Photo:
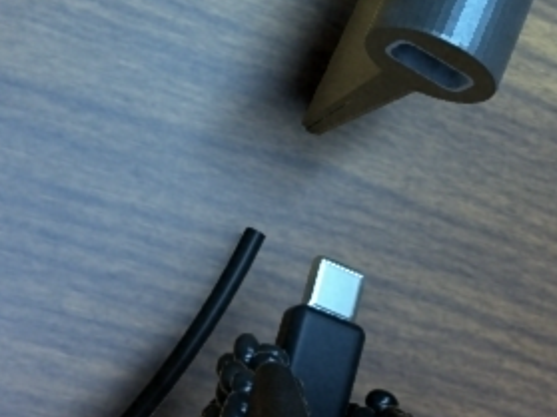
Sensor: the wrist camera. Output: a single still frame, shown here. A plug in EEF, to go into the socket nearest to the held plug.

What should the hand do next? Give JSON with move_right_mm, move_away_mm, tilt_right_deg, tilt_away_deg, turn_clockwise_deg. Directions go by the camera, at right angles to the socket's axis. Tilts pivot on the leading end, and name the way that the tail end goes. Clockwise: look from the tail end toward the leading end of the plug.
{"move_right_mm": 0.4, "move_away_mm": 1.8, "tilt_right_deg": -8, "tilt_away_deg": 2, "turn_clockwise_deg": -2}
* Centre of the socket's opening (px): (429, 66)
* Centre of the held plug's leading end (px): (341, 263)
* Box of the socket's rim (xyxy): [385, 40, 473, 91]
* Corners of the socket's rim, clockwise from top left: (385, 52), (405, 40), (473, 80), (451, 91)
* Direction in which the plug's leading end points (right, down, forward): [0.28, -0.86, 0.42]
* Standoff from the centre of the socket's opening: 33.7 mm
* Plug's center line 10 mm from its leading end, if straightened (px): (312, 330)
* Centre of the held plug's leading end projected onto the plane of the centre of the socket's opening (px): (428, 60)
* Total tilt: 8°
